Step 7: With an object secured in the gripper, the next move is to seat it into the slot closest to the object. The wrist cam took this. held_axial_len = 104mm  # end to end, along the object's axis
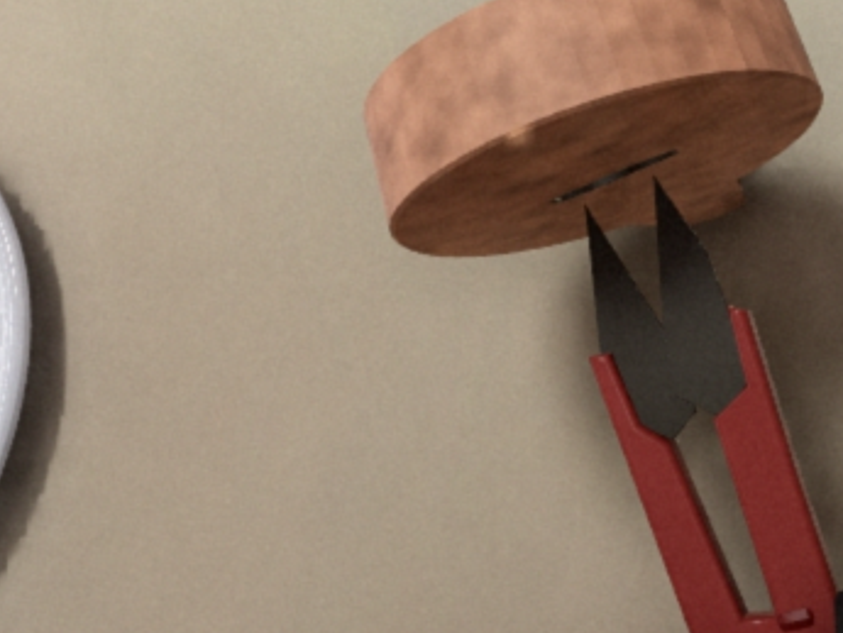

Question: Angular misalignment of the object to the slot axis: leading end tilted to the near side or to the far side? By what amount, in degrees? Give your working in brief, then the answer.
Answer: If it were straight, the object would be seen about 75° from end-on
It's seen about 76° from end-on
Its tail end leans 76 - 75 = 1° to the far side, so its leading end points to the near side
Answer: near side, 1°

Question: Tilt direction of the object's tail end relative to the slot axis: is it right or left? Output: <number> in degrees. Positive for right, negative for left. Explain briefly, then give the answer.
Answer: Leading end at [619, 190]
50 mm back along its center line: [732, 522]
If it were straight, that would be at [727, 524]
The difference has a component of 5.4 px right
At about 7.23 px/mm, that's 5.4 / 7.23 = 0.7 mm
Its tail end leans asin(0.7 / 50) = 1° that way, so its leading end points left
Answer: 1

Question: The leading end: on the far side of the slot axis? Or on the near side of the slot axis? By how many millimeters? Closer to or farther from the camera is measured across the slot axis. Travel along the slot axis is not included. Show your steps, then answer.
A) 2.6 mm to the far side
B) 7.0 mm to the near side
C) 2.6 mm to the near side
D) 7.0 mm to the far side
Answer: Leading end at [619, 190], slot at [613, 177]
Gap along the axis ≈ 1.5 mm
Pushed straight in, it lands at [616, 181]
Its miss has a component of 4.5 px to the far side
Scale that way ≈ 1.75 px/mm
Offset = 4.5 / 1.75 = 2.6 mm
Answer: A

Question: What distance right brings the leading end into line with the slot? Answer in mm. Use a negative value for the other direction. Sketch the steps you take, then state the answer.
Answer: Leading end at [619, 190], slot at [613, 177]
Gap along the axis ≈ 1.5 mm
Pushed straight in, it lands at [616, 181]
Its miss has a component of 1.6 px right
Scale that way ≈ 6.49 px/mm
Offset = 1.6 / 6.49 = 0.2 mm
Answer: -0.2

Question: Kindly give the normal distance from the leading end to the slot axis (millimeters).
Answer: 2.6 mm
